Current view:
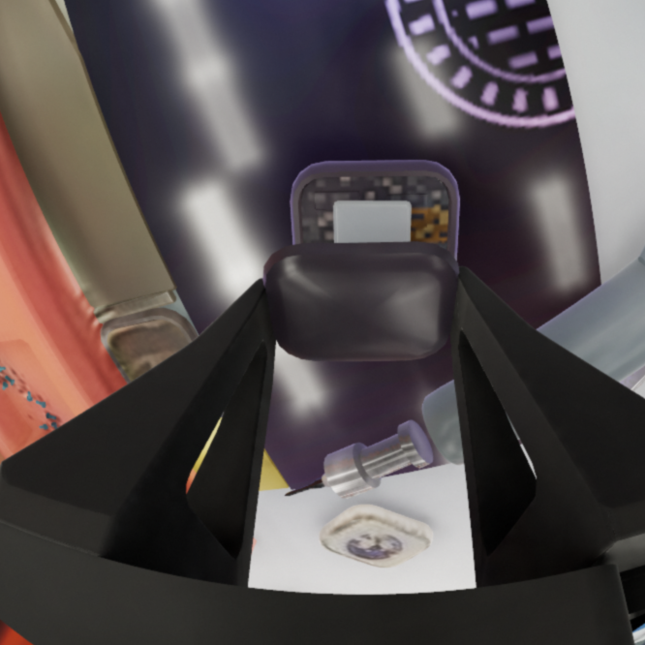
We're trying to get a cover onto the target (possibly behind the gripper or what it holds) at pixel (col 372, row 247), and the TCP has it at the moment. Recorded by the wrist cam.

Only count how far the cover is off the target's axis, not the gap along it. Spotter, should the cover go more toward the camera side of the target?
Yes

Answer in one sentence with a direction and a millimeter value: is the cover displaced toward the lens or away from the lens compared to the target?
It is displaced 4.9 mm away from the lens.

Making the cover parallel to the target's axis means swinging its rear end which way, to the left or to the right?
Left

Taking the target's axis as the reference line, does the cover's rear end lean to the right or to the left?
Right

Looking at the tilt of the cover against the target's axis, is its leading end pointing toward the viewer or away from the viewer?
Toward

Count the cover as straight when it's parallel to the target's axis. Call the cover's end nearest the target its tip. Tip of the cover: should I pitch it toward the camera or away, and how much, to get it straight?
Away, 13°
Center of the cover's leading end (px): (361, 303)
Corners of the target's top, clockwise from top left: (332, 203), (412, 203), (409, 287), (334, 286)
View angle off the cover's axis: 44 degrees
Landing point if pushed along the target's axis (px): (363, 263)
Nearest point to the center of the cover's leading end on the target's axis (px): (371, 284)
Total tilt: 13 degrees
